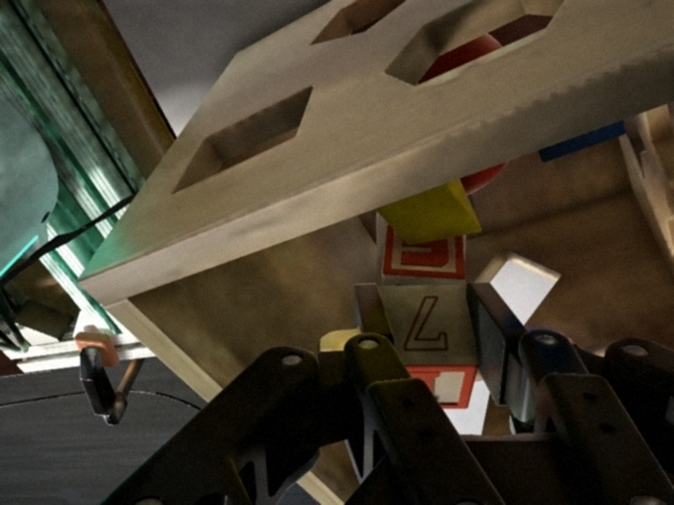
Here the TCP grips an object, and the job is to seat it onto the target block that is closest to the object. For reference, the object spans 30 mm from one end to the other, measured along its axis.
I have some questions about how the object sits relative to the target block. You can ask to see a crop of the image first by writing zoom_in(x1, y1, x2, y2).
zoom_in(250, 180, 510, 440)
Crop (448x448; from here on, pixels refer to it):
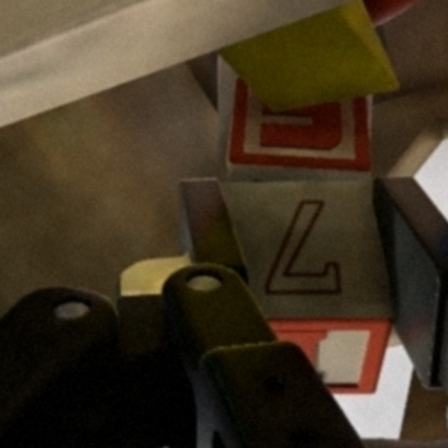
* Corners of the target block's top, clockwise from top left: [226, 161], [372, 170], [358, 267], [225, 257]
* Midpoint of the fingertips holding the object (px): [293, 226]
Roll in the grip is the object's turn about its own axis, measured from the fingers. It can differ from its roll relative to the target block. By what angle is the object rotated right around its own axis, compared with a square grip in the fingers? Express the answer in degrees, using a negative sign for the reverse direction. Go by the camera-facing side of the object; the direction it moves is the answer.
-5
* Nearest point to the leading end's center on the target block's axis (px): [293, 256]
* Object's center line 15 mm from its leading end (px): [296, 288]
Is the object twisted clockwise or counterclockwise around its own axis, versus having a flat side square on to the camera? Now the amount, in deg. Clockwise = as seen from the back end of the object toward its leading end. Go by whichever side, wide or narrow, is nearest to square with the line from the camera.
Clockwise, 5°
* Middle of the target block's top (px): [294, 216]
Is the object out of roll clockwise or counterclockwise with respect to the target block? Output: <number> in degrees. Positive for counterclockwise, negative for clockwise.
1
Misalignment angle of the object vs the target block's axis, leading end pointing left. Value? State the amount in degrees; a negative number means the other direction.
5
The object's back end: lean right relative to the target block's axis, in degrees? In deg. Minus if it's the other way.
5
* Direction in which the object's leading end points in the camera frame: [0.04, -0.76, 0.65]
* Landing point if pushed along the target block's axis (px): [292, 184]
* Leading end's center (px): [291, 223]
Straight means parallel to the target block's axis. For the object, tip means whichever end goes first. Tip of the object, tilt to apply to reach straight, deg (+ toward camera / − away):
-9°
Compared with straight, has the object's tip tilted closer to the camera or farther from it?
Closer to the camera.
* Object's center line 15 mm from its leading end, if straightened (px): [289, 280]
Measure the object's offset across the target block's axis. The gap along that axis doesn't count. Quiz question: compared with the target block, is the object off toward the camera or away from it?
Toward it
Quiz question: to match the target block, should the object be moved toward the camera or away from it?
Away from it
